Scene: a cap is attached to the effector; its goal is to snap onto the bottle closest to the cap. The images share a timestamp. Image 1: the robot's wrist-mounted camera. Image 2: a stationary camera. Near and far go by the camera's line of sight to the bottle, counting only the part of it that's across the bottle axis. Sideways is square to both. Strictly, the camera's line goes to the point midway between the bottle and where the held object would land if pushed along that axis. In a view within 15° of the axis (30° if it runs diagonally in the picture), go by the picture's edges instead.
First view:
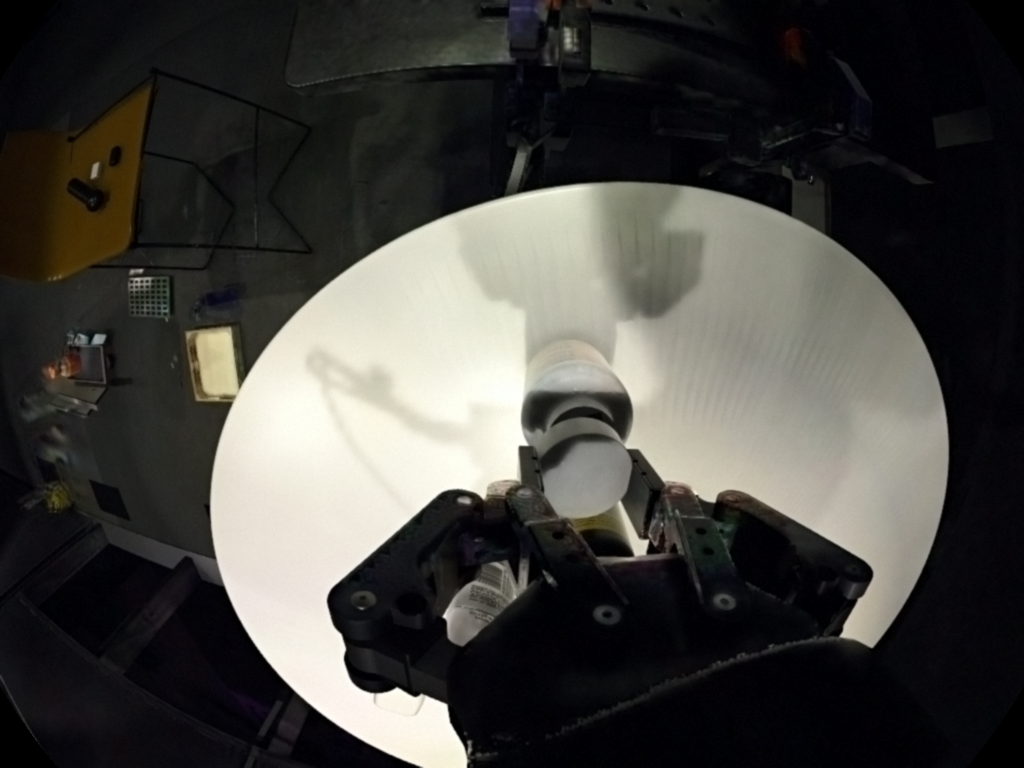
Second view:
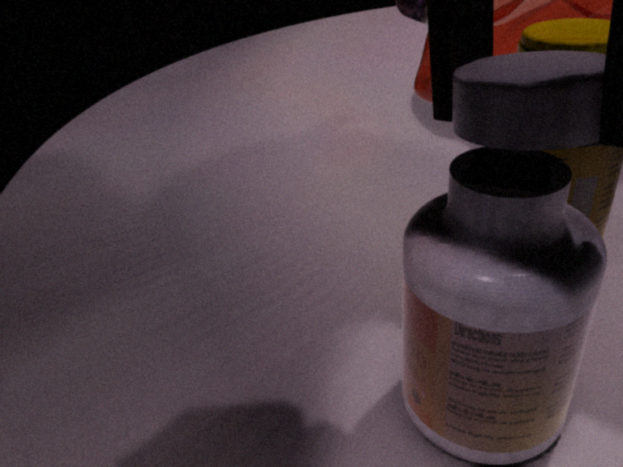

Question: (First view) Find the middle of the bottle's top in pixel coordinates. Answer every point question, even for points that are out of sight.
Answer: [582, 439]

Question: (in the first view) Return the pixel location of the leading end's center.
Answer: [578, 460]

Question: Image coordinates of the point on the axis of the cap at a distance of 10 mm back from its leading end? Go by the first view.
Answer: [582, 473]

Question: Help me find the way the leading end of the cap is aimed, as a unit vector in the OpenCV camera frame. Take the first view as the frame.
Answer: [-0.03, -0.33, 0.94]

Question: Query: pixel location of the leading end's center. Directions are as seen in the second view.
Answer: [531, 124]

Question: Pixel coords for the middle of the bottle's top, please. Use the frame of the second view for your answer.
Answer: [508, 169]

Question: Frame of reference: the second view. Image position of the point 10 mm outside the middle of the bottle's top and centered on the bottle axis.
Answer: [513, 134]

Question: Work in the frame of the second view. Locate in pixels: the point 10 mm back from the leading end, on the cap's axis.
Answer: [534, 84]

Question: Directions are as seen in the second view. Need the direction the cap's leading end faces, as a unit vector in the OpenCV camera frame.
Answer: [0.12, 0.88, 0.46]

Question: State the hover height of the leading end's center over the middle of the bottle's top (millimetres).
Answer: 11.9 mm

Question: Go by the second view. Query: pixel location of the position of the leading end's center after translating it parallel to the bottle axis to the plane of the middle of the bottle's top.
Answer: [525, 165]

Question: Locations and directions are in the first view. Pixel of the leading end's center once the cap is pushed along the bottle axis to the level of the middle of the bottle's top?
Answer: [575, 448]

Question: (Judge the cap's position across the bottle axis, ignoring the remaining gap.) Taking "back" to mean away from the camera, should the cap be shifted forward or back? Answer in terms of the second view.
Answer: forward

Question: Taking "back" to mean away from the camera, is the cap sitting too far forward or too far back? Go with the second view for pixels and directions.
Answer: too far back

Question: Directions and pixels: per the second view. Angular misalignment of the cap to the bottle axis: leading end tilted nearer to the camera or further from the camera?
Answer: nearer

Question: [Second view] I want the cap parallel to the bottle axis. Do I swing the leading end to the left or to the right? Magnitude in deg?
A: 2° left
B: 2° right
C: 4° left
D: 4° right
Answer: C

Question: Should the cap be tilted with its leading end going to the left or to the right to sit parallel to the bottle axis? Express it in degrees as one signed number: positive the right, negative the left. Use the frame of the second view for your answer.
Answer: -4

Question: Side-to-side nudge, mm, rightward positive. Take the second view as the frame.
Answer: -4.0 mm

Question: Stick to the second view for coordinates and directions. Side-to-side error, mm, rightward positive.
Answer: 4.0 mm

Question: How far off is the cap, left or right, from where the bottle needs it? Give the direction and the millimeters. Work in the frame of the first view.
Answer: 3.7 mm left

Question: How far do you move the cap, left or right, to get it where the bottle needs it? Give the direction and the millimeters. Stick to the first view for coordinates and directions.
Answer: 3.7 mm right
